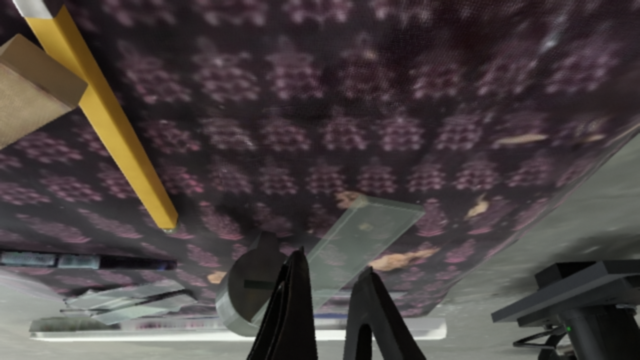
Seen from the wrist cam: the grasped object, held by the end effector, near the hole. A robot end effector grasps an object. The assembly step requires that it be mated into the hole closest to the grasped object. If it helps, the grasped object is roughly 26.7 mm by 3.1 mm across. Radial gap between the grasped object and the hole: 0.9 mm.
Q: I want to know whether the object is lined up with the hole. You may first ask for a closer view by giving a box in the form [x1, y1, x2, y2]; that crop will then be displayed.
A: [210, 160, 410, 360]
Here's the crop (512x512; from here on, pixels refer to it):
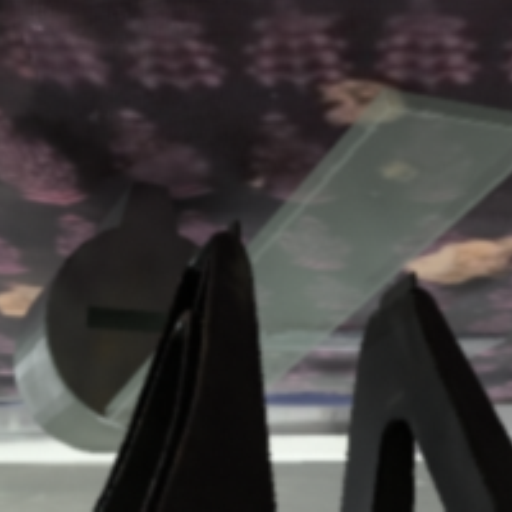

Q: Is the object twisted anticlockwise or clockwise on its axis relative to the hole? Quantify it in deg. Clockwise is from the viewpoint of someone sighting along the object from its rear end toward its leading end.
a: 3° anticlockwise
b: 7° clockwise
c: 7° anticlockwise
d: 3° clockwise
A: a

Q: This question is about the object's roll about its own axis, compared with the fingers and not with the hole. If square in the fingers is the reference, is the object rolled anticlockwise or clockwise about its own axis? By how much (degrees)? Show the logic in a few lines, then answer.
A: Across its leading end, its midline runs from [168, 408] to [170, 423]
Square in the fingers, that would run from [170, 408] to [168, 423]
So it's rolled about 11° anticlockwise
Answer: 11° anticlockwise

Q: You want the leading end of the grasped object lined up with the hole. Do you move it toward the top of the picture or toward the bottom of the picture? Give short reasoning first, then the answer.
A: Leading end at [169, 415], hole at [147, 321]
Gap along the axis ≈ 18.2 mm
Pushed straight in, it lands at [141, 431]
Its miss has a component of 109.9 px toward the bottom of the picture
Scale that way ≈ 4.64 px/mm
Offset = 109.9 / 4.64 = 23.7 mm
Answer: Up

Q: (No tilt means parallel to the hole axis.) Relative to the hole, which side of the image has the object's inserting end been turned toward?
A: Left

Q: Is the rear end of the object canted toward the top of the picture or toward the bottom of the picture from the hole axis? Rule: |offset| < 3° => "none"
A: Up

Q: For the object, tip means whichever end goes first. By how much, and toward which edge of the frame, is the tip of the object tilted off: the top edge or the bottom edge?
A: 11° toward the bottom edge

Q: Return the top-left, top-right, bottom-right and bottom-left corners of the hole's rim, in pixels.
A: [87, 306], [205, 315], [205, 335], [86, 327]

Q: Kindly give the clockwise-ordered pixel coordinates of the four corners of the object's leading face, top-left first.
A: [105, 408], [228, 407], [230, 422], [105, 424]

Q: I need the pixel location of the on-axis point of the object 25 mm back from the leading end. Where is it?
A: [220, 364]

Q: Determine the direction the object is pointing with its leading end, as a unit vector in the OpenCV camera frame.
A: [-0.45, 0.63, 0.63]

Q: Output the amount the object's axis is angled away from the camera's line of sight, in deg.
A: 30

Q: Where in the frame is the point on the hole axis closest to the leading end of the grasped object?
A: [174, 299]
